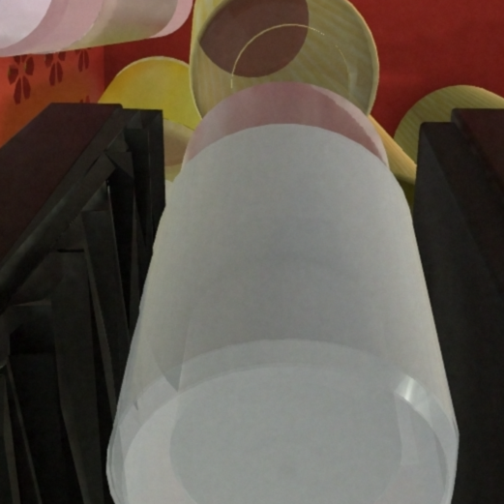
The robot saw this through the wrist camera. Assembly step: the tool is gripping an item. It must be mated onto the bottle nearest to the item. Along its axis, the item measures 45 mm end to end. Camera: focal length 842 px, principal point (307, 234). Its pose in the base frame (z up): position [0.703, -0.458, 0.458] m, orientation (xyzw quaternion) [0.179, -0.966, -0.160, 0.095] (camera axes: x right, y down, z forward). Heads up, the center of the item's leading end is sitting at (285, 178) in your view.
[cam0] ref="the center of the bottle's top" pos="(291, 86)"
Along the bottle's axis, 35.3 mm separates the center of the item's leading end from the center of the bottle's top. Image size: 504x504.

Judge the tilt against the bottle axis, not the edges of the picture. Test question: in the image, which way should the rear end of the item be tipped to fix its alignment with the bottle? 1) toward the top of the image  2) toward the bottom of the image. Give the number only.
1
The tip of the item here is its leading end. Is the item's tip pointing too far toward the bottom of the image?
No
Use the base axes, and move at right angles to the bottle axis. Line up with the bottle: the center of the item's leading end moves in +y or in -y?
-y
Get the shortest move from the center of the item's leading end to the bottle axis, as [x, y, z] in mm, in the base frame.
[-2.7, -5.4, 0.0]
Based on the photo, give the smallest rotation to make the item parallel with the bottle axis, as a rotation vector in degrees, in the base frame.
[13, -1, 0]
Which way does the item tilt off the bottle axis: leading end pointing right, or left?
right
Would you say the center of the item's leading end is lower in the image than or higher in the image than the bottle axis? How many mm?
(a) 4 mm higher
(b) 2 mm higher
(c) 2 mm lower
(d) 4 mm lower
d
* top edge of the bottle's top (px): (291, 24)
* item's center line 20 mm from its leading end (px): (285, 279)
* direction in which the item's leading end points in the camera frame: [-0.02, -0.53, 0.85]
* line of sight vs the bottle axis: 12 degrees
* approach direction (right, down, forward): [-0.13, -0.34, 0.93]
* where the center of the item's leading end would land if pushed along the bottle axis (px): (262, 113)
